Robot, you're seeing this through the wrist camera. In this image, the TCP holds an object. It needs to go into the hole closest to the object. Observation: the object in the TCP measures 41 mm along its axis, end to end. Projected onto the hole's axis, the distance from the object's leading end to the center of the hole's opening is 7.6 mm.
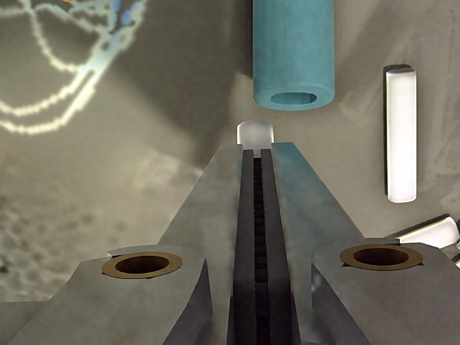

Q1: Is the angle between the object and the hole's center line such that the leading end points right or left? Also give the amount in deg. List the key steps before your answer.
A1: Leading end at [254, 126]
10 mm back along its center line: [256, 167]
If it were straight, that would be at [255, 171]
The difference has a component of 1.9 px right
At about 4.62 px/mm, that's 1.9 / 4.62 = 0.4 mm
Its back end leans asin(0.4 / 10) = 2° that way, so its leading end points left
Answer: Left, 2 degrees
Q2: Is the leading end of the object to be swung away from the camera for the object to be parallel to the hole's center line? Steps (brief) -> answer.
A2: If it were straight, the object would be seen about 74° from end-on
It's seen about 60° from end-on
Its back end leans 74 - 60 = 14° towards the camera, so its leading end points away from the camera
Answer: No
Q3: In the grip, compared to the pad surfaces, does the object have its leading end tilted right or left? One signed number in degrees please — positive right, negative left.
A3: 0
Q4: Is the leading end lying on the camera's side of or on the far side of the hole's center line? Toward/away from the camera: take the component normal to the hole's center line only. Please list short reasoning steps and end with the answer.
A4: Leading end at [254, 126], hole at [293, 98]
Gap along the axis ≈ 7.6 mm
Pushed straight in, it lands at [254, 92]
Its miss has a component of 6.6 px towards the camera
Scale that way ≈ 1.46 px/mm
Offset = 6.6 / 1.46 = 4.5 mm
Answer: Camera's side
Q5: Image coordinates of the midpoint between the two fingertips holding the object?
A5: [258, 201]
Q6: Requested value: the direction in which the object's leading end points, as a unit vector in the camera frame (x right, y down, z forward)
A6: [-0.03, -0.94, 0.35]
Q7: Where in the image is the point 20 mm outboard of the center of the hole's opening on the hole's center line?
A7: [294, 185]
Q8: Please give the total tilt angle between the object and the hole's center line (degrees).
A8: 14 degrees
